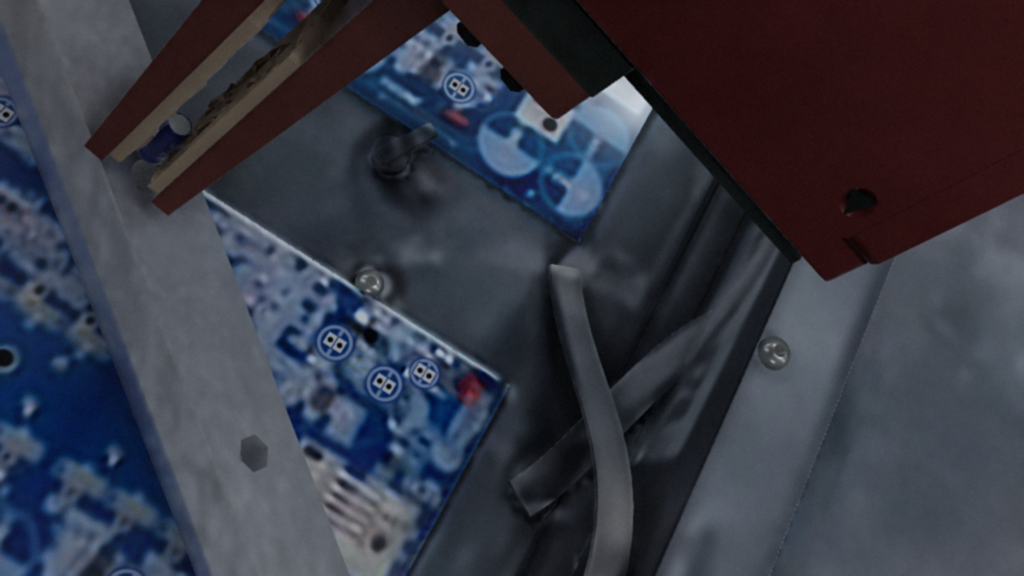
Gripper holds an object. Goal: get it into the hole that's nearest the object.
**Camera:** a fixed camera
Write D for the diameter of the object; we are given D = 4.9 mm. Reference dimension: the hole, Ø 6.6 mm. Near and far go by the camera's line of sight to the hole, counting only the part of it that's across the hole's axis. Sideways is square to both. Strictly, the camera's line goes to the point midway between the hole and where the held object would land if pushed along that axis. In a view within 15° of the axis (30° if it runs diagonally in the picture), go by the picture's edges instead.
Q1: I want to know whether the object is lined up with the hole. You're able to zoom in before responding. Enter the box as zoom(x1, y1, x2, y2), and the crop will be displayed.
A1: zoom(100, 90, 220, 210)
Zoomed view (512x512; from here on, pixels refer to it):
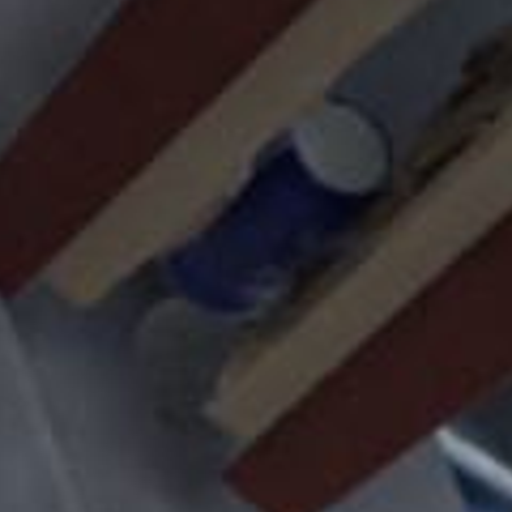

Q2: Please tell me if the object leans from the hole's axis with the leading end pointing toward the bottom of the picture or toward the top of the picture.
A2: down

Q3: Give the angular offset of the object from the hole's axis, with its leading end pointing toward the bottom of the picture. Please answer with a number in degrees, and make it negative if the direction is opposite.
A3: +5

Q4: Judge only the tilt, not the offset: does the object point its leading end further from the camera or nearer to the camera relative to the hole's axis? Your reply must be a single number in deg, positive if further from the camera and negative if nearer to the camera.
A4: +10

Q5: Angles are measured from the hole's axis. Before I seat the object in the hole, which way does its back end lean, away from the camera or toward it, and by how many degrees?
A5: Toward the camera, by 10 degrees.
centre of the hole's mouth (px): x=208, y=375
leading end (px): x=212, y=264
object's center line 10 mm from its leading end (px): x=330, y=157
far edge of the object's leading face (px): x=257, y=236
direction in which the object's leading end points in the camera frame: [-0.67, 0.31, 0.67]
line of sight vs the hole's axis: 45 deg
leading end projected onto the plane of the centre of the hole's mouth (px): x=178, y=286
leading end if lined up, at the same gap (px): x=243, y=354
